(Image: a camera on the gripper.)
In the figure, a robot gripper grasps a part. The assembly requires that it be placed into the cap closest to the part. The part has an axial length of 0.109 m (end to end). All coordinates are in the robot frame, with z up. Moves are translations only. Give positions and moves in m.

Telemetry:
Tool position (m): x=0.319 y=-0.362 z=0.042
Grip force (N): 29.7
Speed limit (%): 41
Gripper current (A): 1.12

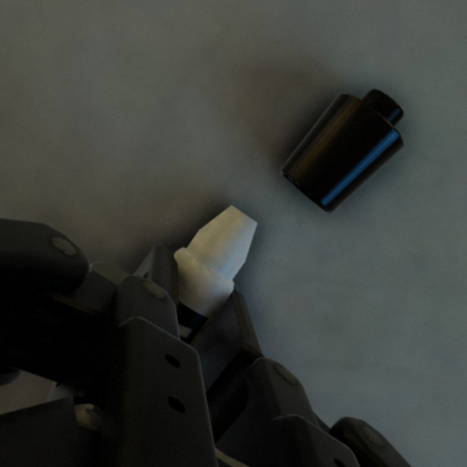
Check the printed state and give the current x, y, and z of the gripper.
x=0.319 y=-0.362 z=0.042

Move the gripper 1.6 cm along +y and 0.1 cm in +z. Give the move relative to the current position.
x=0.000 y=0.016 z=0.001
